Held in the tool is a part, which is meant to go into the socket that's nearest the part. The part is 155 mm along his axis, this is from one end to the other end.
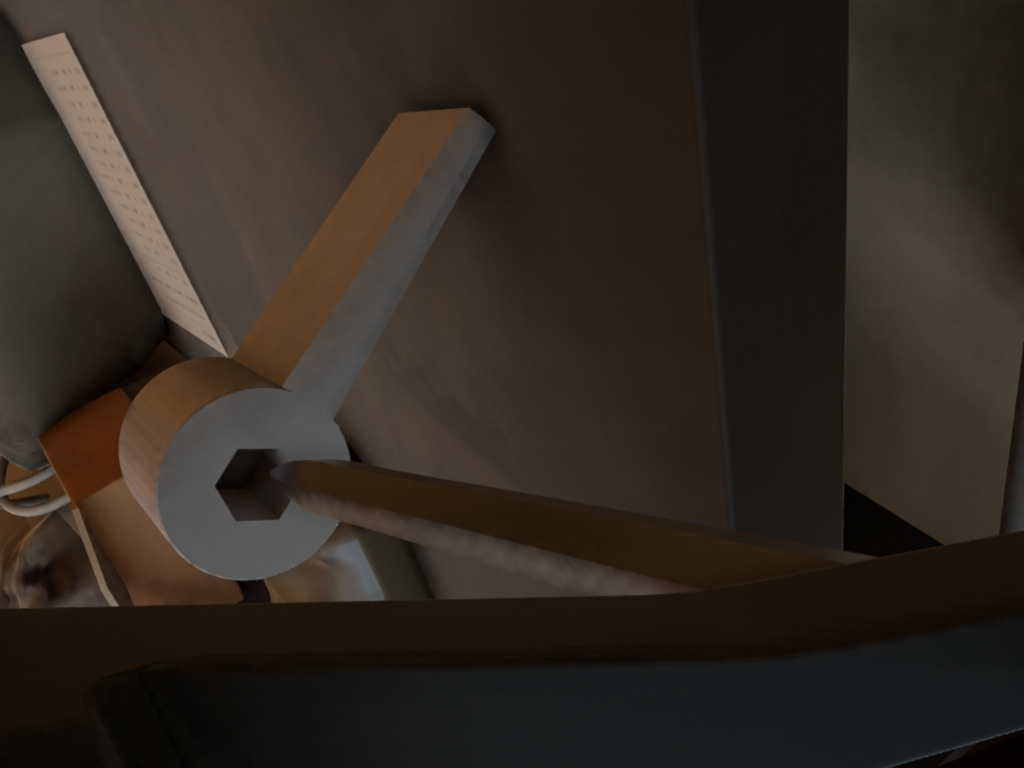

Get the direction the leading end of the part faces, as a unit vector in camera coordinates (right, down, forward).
[-0.53, -0.01, 0.84]
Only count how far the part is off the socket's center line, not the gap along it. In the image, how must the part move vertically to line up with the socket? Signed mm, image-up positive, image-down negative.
-5.2 mm
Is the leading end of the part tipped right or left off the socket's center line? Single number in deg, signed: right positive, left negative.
-3
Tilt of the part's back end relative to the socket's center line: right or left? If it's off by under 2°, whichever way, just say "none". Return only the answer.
Right
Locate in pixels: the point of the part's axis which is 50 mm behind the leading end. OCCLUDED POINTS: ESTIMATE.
(423, 508)
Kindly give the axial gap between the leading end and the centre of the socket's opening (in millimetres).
12.2 mm
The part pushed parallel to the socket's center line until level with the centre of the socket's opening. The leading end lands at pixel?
(251, 455)
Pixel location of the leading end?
(274, 473)
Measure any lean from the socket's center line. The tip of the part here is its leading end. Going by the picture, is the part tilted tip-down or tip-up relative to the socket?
tip-down
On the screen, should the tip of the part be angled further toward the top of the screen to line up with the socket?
Yes
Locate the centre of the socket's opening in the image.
(258, 484)
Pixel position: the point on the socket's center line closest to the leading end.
(281, 504)
